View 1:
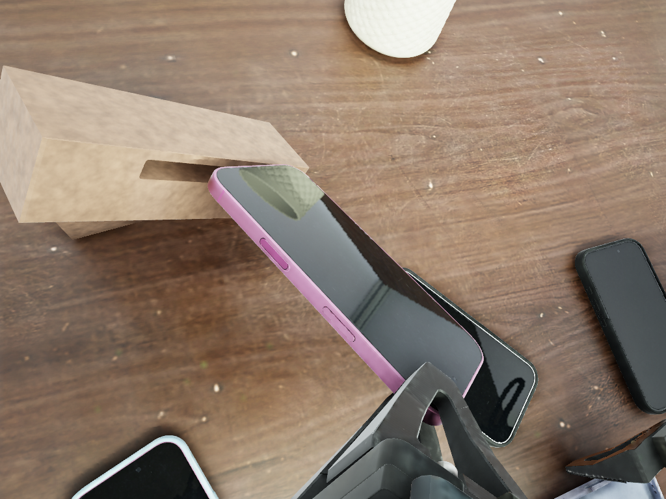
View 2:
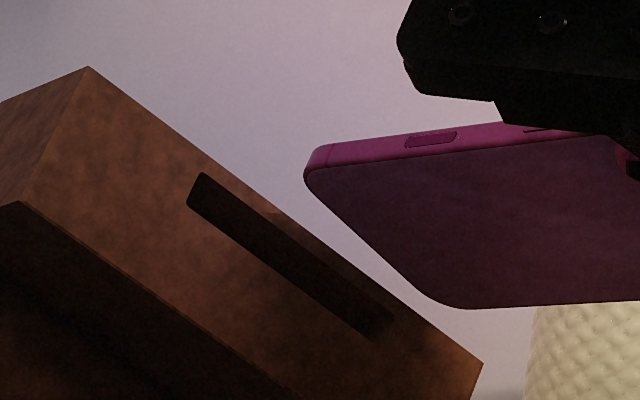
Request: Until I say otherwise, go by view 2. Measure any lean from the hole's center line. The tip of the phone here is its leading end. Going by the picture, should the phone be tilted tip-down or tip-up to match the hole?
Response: tip-down
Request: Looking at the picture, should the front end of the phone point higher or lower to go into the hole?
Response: lower
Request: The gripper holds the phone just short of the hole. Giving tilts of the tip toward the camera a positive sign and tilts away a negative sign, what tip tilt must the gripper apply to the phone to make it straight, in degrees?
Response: -6.5°
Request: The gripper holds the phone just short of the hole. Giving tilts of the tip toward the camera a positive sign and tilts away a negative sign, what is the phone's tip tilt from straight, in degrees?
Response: +6.5°
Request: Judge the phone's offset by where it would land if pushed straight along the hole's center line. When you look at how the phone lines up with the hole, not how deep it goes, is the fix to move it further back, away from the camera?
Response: No
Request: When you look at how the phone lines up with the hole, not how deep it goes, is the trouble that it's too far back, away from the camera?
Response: Yes
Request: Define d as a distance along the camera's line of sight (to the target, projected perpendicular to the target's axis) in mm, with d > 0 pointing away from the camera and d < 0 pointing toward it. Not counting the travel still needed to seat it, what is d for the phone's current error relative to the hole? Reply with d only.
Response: 18.2
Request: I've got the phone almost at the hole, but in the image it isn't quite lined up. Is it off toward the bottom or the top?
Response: top
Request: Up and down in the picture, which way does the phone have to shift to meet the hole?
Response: Down
